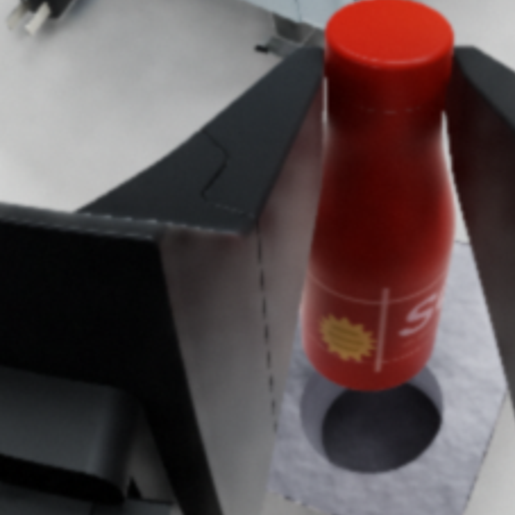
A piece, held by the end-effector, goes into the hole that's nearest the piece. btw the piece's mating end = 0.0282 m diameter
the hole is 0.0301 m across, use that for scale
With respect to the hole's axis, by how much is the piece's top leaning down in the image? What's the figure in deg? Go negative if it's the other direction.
-16
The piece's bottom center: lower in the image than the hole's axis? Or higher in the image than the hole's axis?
higher
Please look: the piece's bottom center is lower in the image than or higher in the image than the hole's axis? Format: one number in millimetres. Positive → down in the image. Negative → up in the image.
-14.6
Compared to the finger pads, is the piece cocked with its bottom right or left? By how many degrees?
0°
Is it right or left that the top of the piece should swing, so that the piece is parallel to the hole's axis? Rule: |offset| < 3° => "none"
left
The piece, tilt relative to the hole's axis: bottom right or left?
left
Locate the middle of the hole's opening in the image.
(371, 408)
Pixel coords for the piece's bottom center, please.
(368, 341)
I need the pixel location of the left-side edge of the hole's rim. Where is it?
(299, 409)
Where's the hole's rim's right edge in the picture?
(443, 403)
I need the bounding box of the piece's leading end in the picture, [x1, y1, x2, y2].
[303, 292, 433, 393]
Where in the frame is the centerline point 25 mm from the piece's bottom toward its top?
(373, 273)
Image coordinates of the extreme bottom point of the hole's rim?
(372, 473)
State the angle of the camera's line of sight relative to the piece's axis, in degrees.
33°
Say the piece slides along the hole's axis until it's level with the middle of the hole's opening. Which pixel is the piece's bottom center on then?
(369, 346)
